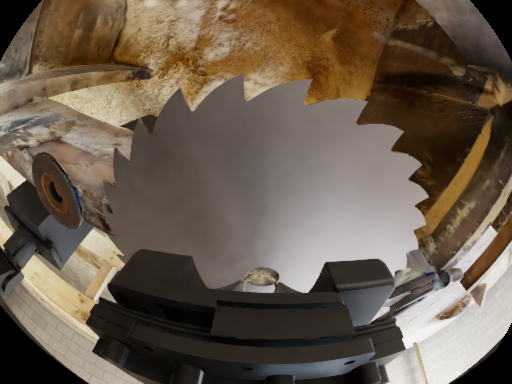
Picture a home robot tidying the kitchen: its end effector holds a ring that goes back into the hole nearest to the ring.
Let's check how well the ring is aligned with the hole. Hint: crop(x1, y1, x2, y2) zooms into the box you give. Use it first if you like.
crop(210, 230, 310, 330)
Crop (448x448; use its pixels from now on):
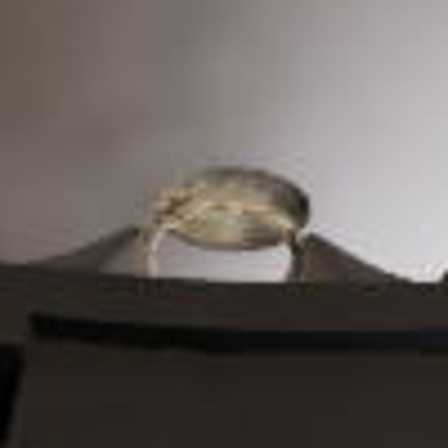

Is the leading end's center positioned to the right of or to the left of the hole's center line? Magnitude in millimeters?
1.7 mm left

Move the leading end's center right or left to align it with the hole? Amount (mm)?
1.7 mm right

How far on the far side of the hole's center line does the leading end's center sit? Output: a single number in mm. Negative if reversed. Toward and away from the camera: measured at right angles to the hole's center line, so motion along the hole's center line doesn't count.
-3.2

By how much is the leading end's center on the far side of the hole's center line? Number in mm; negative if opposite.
-3.2

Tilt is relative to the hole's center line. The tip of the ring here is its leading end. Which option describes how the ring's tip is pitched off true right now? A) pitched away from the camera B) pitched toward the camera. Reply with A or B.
A

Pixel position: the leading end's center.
(222, 255)

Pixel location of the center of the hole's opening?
(233, 212)

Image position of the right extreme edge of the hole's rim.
(311, 214)

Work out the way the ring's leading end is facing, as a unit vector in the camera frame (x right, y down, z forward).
[0.05, -0.20, 0.98]

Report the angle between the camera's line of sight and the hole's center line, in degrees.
56

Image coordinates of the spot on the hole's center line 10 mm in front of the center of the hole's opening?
(231, 255)

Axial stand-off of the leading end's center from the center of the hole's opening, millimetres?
12.1 mm

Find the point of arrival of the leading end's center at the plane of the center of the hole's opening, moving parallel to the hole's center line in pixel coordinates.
(224, 203)
